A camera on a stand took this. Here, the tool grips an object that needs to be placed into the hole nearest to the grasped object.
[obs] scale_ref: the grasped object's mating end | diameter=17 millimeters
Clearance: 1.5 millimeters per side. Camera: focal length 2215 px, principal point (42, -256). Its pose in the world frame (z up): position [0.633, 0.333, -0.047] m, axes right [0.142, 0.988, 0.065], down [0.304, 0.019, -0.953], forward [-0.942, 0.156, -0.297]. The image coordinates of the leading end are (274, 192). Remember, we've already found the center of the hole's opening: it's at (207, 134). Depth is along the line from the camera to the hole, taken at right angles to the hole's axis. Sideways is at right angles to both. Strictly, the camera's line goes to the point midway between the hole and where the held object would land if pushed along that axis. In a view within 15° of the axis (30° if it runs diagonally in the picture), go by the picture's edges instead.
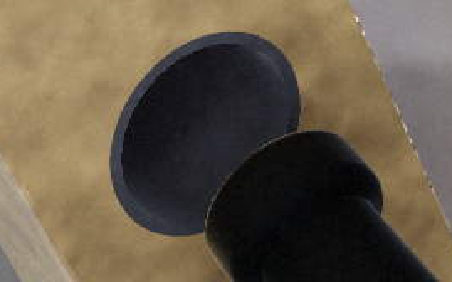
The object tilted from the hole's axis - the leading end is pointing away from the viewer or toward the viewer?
Toward
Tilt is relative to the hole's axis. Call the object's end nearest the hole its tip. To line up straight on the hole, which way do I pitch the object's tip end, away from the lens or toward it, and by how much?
Away from the lens, 12°
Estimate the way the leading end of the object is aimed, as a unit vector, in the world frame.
[-0.90, -0.36, 0.26]
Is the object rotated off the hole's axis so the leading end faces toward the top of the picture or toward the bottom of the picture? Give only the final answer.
Up
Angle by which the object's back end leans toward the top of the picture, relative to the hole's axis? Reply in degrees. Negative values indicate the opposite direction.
-10
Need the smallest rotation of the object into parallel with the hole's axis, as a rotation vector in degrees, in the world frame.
[5, -14, -2]
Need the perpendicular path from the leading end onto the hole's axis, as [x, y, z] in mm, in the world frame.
[-0.2, 0.5, -0.3]
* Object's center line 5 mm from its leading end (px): (303, 227)
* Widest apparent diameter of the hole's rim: 198 px
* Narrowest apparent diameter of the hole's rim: 146 px
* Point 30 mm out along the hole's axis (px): (383, 281)
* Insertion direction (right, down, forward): [-0.47, -0.29, 0.83]
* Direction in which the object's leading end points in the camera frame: [-0.47, -0.52, 0.71]
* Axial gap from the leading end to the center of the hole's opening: 13 mm
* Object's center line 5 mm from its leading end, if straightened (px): (303, 216)
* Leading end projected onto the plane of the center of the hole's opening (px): (203, 133)
